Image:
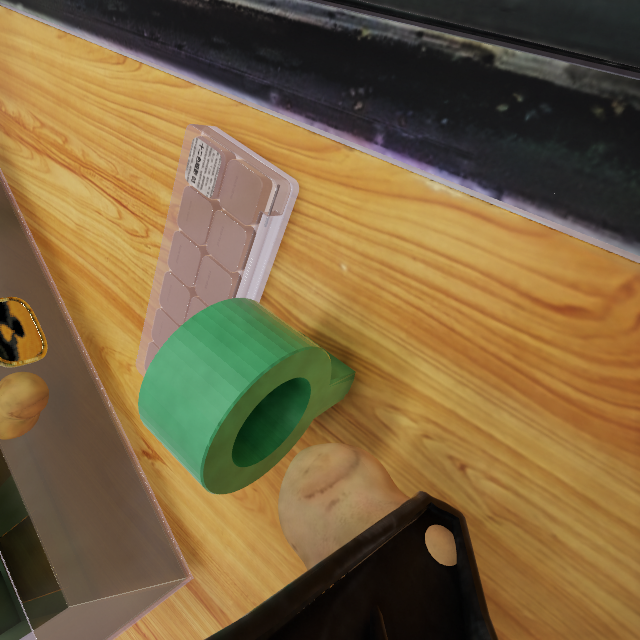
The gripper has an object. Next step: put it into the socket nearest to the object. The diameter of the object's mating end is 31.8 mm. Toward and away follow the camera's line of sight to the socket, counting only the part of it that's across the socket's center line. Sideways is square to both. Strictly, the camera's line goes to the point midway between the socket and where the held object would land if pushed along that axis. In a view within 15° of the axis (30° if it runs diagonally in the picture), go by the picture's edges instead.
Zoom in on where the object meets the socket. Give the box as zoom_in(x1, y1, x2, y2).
zoom_in(190, 300, 440, 550)
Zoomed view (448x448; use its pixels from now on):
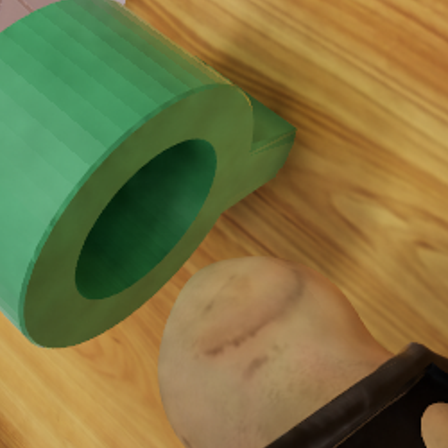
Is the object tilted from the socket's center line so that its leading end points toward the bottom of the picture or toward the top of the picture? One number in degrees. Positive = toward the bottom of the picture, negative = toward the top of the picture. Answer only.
-12
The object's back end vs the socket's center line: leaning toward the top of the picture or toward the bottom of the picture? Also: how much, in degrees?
Down, 12°
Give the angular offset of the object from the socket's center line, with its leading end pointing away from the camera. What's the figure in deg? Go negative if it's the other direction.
10
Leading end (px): (200, 276)
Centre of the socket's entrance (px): (150, 219)
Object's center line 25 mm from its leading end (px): (290, 403)
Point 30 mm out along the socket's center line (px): (286, 337)
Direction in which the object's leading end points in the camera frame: [-0.54, -0.56, 0.63]
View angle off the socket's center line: 66°
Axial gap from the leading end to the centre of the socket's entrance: 0.0130 m
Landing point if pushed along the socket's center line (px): (145, 227)
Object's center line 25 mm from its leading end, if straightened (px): (321, 381)
